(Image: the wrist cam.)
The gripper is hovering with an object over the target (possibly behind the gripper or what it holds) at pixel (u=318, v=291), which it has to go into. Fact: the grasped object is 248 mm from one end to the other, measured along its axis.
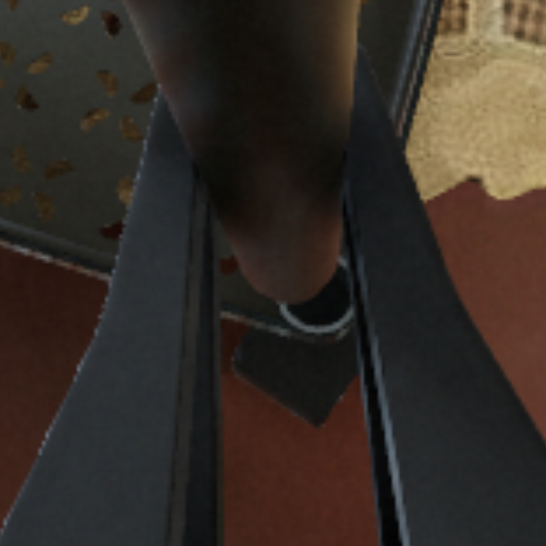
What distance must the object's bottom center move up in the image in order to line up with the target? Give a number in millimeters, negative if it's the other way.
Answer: -0.9

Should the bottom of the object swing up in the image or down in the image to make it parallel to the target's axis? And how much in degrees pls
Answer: 0 degrees

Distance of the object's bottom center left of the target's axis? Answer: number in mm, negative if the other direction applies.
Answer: +4.5

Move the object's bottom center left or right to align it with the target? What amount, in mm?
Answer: 4.5 mm right

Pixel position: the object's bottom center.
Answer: (291, 267)

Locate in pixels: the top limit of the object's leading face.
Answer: (290, 230)

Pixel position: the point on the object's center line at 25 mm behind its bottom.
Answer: (287, 243)

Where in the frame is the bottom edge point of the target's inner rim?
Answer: (319, 325)

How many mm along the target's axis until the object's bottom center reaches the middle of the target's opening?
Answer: Unclear when looking along the axis: roughly 15 to 40 mm. A look from the side would help.

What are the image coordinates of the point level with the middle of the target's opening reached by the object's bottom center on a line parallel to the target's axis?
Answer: (296, 288)
